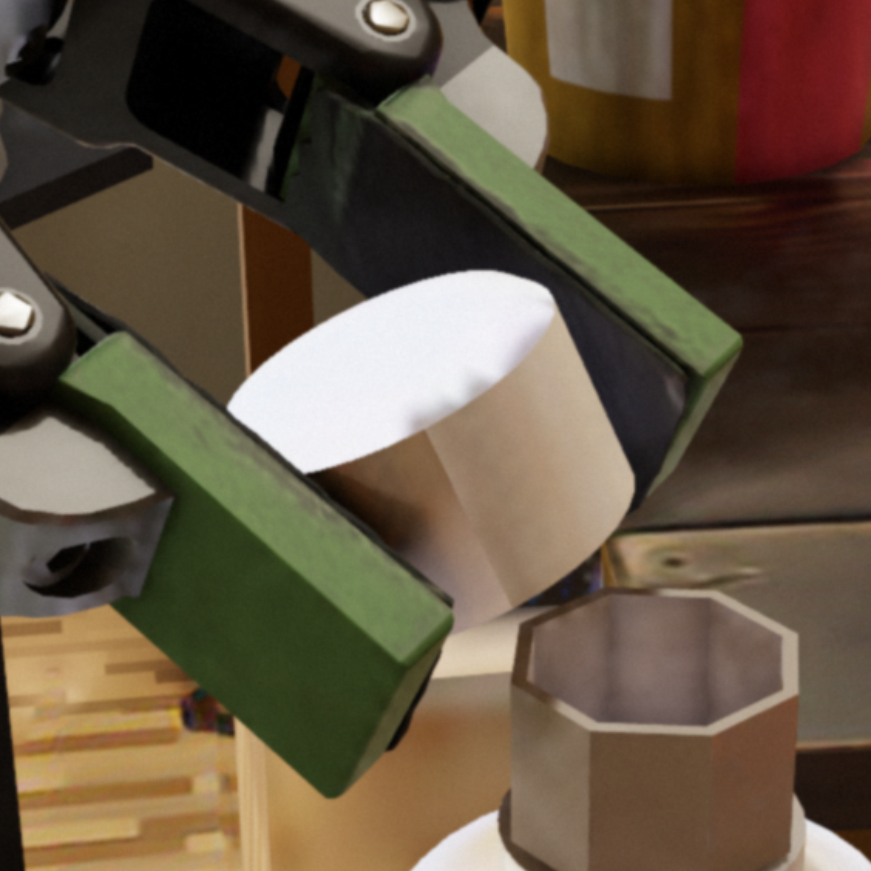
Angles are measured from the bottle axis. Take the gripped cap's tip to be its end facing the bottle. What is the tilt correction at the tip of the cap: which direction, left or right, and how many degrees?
Left, 23°
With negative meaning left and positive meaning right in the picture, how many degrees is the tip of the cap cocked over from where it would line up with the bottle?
23°
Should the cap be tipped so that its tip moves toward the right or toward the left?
Its tip should move toward the left.
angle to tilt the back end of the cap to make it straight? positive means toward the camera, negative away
+2°
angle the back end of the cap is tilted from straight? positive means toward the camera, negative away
-2°
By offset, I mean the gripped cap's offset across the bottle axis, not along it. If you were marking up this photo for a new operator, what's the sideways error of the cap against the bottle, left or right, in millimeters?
Left, 17.2 mm
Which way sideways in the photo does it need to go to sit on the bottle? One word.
right
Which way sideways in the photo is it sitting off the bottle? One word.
left
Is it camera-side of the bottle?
No.
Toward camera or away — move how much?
5.3 mm toward the camera.
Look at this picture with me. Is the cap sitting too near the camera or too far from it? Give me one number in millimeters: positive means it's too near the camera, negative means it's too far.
-5.3 mm
